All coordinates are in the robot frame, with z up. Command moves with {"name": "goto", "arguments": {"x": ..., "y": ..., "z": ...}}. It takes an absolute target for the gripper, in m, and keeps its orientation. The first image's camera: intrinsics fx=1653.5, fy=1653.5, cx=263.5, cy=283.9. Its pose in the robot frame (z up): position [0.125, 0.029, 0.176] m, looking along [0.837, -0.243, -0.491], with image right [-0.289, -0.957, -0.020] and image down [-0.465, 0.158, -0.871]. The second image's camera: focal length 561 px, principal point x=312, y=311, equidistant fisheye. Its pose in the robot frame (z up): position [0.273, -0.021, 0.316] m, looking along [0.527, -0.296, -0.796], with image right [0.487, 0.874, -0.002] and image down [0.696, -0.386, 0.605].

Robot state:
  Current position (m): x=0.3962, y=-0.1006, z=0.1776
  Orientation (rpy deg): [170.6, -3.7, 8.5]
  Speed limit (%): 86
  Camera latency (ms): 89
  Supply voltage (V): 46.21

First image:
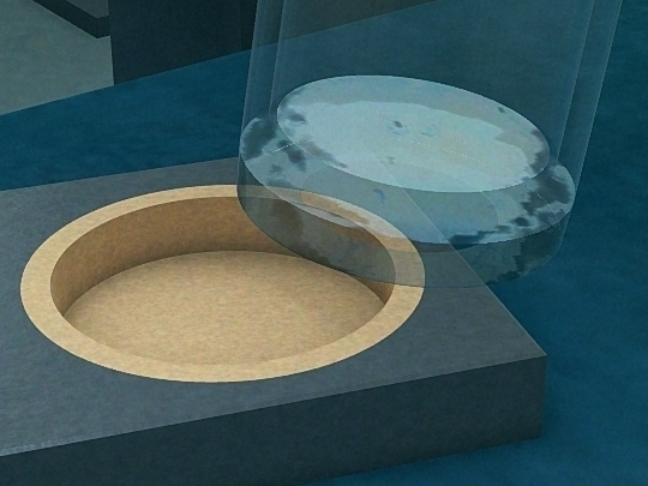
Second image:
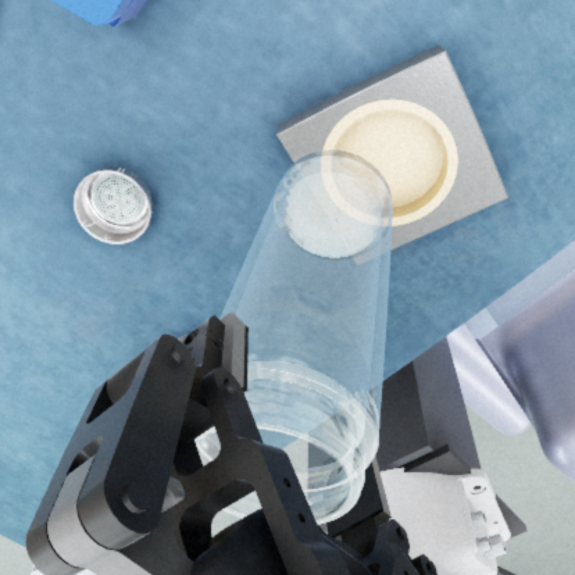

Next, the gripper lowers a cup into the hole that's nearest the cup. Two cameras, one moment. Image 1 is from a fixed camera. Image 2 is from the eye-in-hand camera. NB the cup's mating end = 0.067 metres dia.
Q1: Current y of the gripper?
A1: -0.1006

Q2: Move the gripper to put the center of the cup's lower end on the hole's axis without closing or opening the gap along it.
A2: {"name": "goto", "arguments": {"x": 0.3936, "y": -0.0628, "z": 0.1776}}

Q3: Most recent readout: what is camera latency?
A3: 89 ms
